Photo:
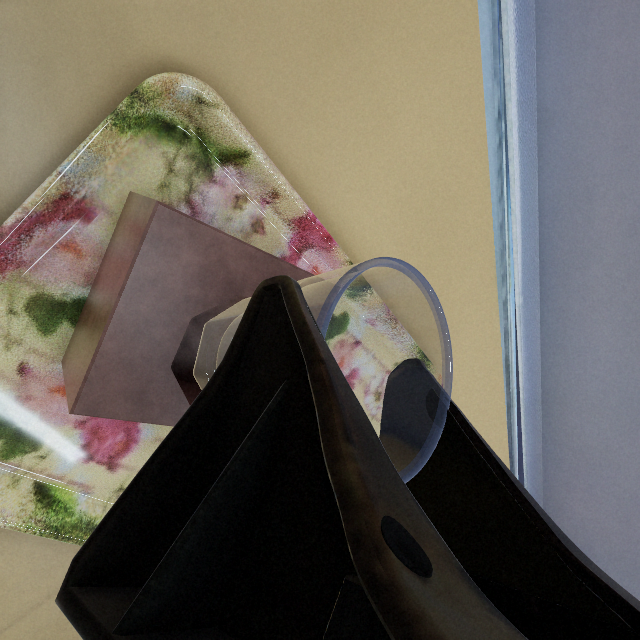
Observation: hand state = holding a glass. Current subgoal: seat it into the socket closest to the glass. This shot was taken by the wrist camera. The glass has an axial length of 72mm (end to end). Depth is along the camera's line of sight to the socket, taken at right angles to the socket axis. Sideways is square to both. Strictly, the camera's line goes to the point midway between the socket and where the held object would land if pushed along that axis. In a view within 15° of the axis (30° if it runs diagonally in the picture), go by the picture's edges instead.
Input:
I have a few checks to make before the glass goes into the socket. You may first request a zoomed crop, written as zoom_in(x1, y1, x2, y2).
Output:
zoom_in(30, 180, 420, 570)
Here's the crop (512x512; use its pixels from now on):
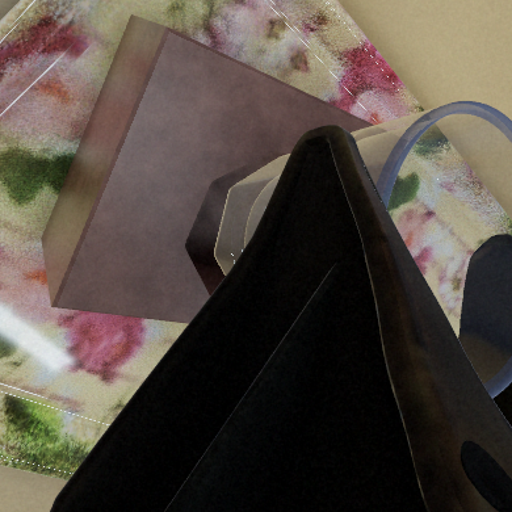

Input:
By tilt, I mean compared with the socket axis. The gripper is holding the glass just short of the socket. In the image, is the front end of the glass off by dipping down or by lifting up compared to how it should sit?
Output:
down

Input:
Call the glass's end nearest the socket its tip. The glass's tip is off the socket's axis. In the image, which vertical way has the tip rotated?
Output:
Down

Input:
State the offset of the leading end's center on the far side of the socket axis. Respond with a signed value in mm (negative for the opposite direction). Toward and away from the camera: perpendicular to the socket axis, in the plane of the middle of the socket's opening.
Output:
-5.2

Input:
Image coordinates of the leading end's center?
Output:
(285, 237)

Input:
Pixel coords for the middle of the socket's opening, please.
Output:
(271, 232)

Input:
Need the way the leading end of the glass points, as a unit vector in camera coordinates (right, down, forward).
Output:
[-0.70, 0.03, 0.71]

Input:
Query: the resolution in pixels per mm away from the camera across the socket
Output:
2.5

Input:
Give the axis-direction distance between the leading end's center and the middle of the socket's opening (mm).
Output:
15.3 mm

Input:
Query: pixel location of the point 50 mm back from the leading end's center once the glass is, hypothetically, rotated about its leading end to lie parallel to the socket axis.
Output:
(373, 320)

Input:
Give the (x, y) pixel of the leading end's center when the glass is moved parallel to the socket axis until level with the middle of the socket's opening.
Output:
(266, 219)
